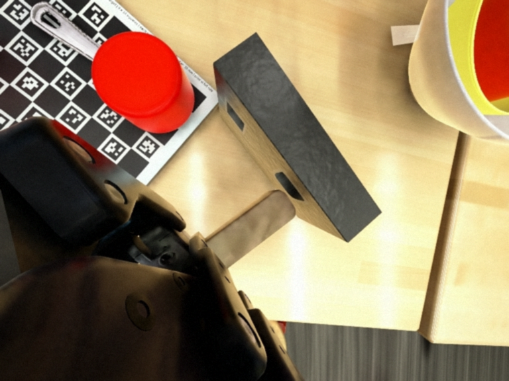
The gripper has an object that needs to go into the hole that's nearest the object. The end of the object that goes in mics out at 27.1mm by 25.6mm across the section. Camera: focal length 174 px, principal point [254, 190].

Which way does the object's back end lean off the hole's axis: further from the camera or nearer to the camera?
Nearer
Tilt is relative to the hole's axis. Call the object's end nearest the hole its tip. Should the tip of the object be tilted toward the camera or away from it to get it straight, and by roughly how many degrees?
Toward the camera, 13.5°
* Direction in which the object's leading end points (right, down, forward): [0.76, -0.57, 0.31]
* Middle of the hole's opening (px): [287, 186]
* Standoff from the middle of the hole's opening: 0.0088 m
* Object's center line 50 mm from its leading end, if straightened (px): [234, 240]
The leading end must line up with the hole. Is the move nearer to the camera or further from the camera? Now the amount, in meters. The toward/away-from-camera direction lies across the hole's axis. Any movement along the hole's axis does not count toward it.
Unclear from this view: probably between 0.0120 m nearer and 0.0020 m further. A closer look or another angle would help.
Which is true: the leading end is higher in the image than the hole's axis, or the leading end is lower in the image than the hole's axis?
Lower
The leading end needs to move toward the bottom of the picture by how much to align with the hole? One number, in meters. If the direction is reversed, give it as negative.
-0.0056
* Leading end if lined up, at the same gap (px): [279, 193]
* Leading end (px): [282, 199]
